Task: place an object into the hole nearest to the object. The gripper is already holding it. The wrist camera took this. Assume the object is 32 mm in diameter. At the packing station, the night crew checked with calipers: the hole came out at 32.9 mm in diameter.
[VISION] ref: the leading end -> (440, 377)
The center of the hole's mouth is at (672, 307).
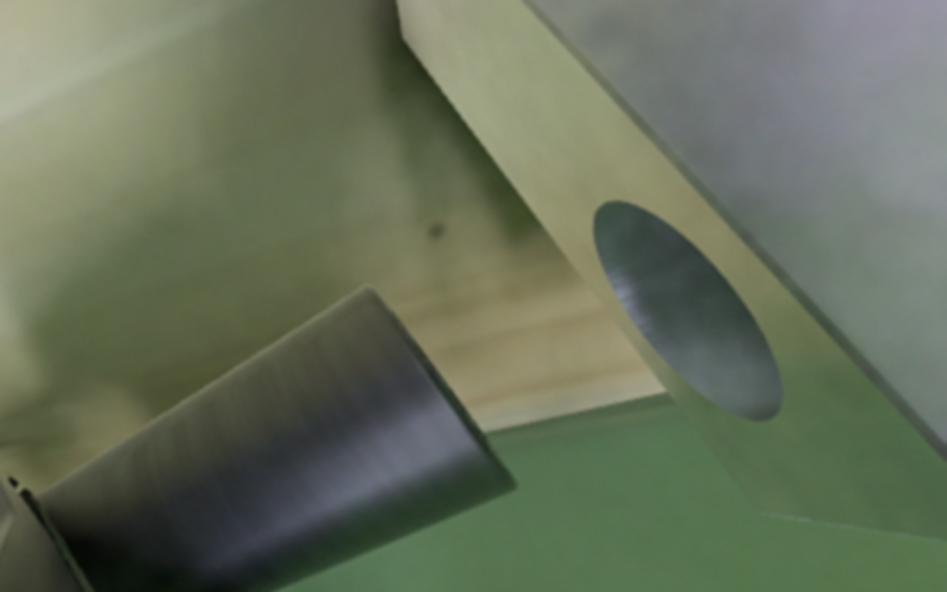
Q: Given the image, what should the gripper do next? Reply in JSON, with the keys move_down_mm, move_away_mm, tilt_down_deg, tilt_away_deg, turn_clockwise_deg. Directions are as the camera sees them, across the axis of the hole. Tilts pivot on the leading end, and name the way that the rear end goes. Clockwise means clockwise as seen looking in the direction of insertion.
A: {"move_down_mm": 2.4, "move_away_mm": 13.5, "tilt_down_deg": -7, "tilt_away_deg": -3, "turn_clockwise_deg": 0}
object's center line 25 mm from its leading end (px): (284, 460)
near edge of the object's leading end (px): (437, 377)
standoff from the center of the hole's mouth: 2.93 cm
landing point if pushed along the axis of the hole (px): (705, 272)
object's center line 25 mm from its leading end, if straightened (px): (273, 443)
